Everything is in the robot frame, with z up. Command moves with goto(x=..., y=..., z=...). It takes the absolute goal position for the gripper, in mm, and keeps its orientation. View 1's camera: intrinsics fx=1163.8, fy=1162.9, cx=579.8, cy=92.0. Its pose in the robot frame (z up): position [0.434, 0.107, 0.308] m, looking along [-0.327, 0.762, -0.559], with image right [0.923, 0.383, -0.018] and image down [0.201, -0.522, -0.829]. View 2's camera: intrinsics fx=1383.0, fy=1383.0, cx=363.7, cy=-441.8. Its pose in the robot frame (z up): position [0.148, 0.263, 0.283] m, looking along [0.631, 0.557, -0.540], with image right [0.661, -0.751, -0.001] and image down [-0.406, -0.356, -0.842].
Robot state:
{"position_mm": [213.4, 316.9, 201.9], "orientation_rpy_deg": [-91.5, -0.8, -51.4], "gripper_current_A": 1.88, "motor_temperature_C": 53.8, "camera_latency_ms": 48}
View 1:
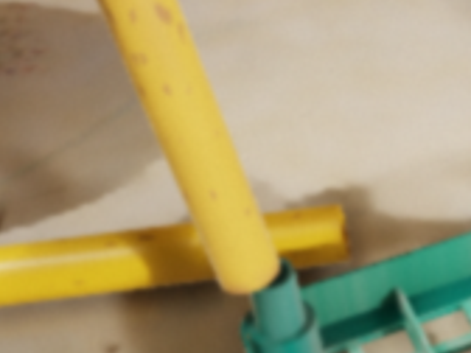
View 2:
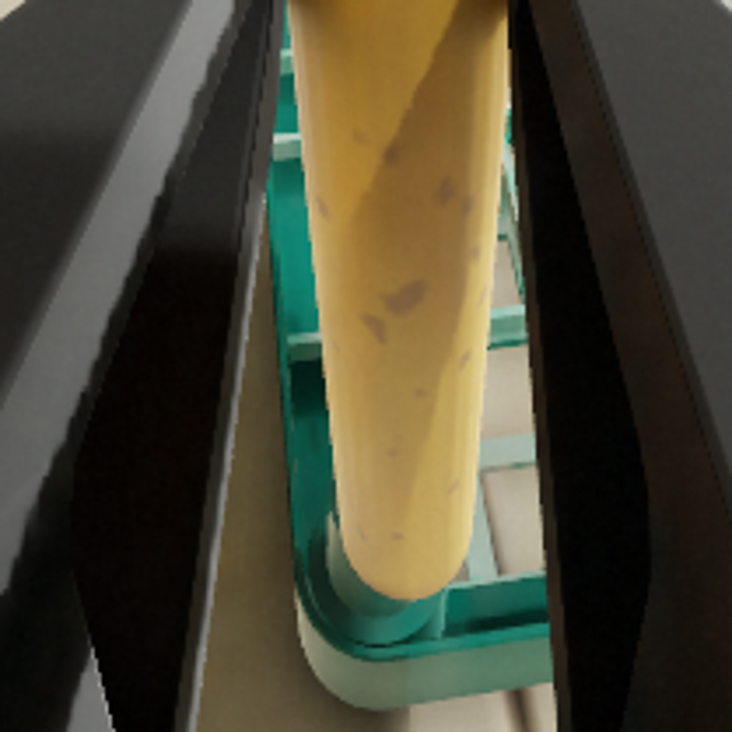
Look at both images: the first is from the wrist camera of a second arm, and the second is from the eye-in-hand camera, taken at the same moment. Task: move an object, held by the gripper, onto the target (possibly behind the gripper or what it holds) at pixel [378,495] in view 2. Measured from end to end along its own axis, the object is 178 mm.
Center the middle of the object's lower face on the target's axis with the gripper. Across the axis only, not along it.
goto(x=215.1, y=323.9, z=201.9)
